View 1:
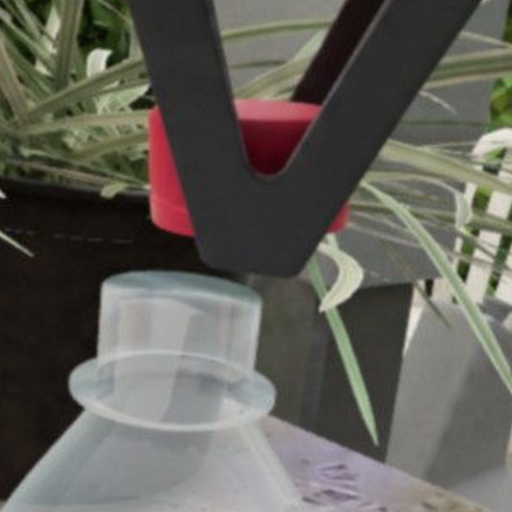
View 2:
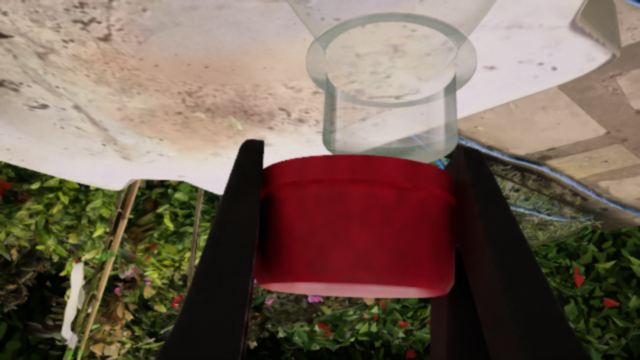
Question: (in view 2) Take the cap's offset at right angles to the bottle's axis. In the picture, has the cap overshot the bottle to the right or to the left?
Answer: It has overshot to the left.
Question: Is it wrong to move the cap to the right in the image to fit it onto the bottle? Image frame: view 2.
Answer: No
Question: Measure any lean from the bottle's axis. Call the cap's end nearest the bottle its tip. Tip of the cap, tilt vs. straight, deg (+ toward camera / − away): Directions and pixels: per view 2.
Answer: 6.8°
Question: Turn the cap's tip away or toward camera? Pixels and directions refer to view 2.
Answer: away
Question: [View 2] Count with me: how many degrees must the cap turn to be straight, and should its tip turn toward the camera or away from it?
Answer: 6.8 degrees, away from the camera.
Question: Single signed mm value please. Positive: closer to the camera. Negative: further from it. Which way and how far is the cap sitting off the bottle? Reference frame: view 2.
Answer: 10
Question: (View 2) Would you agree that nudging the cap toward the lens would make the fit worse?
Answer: Yes
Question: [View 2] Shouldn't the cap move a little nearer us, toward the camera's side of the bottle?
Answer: No
